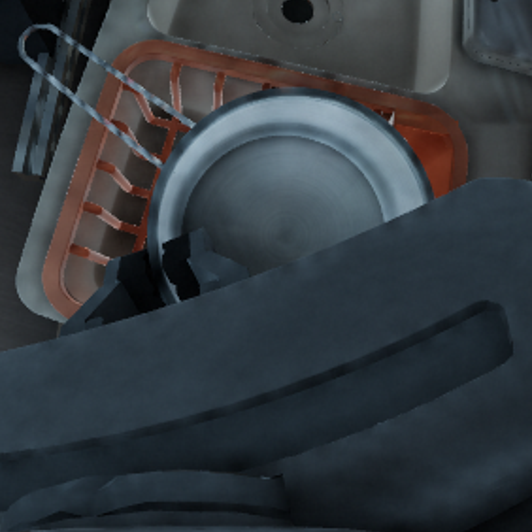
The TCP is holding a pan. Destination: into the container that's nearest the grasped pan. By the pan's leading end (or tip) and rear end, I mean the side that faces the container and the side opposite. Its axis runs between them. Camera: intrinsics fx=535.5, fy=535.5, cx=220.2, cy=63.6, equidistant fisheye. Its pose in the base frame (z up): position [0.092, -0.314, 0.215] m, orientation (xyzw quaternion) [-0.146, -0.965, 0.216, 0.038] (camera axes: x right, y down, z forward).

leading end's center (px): [286, 235]
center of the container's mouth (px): [271, 211]
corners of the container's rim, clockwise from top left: [132, 46], [458, 120], [421, 379], [51, 296]
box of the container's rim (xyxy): [51, 46, 458, 379]
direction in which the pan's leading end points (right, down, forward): [-0.04, 0.37, 0.93]
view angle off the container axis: 11°
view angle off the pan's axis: 10°
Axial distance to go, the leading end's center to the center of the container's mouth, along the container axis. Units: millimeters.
Hard to tell from nearly end-on: roughly 2 to 25 mm. A look from the side would help.
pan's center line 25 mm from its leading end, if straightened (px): [295, 226]
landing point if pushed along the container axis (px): [283, 237]
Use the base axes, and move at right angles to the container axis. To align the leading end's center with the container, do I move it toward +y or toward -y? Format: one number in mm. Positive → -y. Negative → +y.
11.7
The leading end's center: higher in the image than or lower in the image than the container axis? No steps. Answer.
lower
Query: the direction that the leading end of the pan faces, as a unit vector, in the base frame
[0.01, -0.06, -1.00]
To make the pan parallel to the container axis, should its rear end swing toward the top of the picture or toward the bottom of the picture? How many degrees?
up, 3°
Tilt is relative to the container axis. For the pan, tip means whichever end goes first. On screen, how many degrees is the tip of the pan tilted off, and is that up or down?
3°, up
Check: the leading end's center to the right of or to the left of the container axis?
right
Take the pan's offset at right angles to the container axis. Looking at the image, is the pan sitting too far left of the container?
No
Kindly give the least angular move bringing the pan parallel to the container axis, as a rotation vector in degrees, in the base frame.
[4, 1, 0]
